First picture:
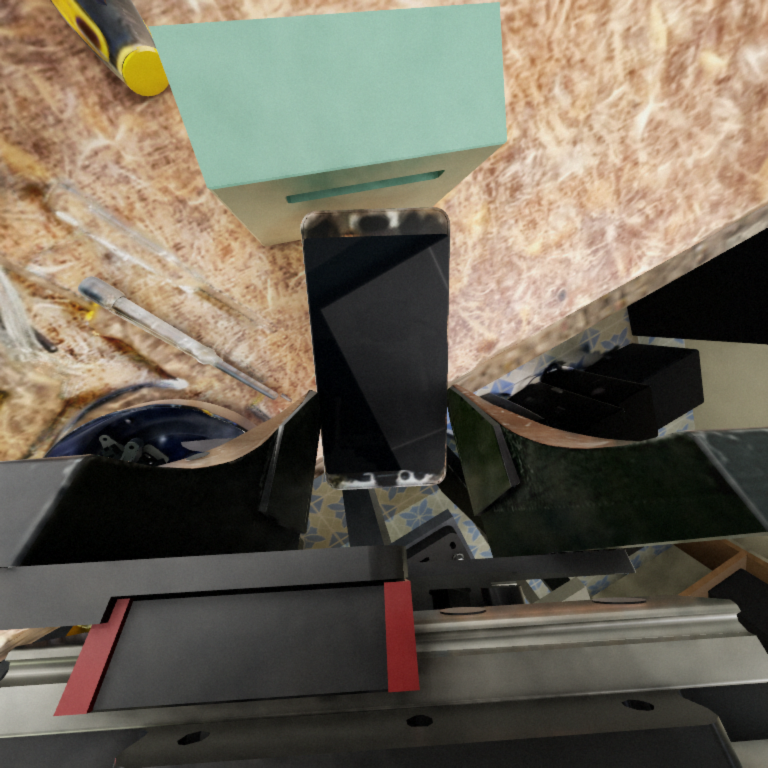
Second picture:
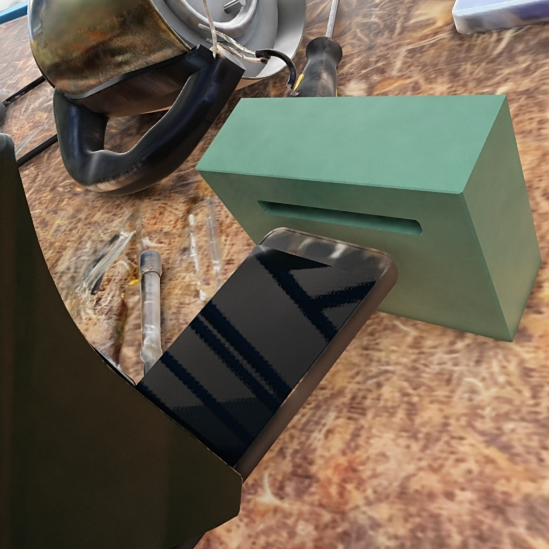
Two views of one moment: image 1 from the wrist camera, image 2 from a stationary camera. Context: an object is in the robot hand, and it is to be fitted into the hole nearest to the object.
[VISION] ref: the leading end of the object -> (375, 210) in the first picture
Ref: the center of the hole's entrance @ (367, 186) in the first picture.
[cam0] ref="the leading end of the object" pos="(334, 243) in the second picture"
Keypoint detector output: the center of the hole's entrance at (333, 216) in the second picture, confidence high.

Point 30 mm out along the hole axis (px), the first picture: (381, 258)
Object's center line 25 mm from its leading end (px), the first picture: (377, 267)
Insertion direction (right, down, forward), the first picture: [-0.21, -0.92, -0.32]
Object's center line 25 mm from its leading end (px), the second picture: (294, 292)
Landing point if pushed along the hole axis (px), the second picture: (344, 225)
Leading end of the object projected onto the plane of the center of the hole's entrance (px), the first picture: (371, 190)
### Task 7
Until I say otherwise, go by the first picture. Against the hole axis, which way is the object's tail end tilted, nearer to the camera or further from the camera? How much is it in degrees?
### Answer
6 degrees nearer
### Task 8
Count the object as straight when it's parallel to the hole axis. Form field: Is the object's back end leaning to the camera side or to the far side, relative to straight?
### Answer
The back end leans 6° to the camera side.
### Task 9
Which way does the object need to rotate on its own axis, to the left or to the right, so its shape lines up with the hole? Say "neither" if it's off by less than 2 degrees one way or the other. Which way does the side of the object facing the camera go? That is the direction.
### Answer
Right
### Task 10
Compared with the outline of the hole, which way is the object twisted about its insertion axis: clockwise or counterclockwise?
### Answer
It's twisted counterclockwise.
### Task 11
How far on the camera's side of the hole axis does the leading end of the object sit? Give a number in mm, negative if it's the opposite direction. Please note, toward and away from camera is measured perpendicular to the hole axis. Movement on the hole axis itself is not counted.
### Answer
-5
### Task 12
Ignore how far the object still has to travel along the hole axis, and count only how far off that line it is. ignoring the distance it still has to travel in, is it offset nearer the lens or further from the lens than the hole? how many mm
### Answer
further from the lens, 5 mm
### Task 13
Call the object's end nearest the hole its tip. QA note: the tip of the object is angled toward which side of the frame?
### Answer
Right
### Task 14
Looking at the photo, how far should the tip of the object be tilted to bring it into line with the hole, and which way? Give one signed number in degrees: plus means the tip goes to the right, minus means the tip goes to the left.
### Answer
-10°
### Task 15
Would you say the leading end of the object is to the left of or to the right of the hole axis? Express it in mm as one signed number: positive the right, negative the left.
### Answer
+1
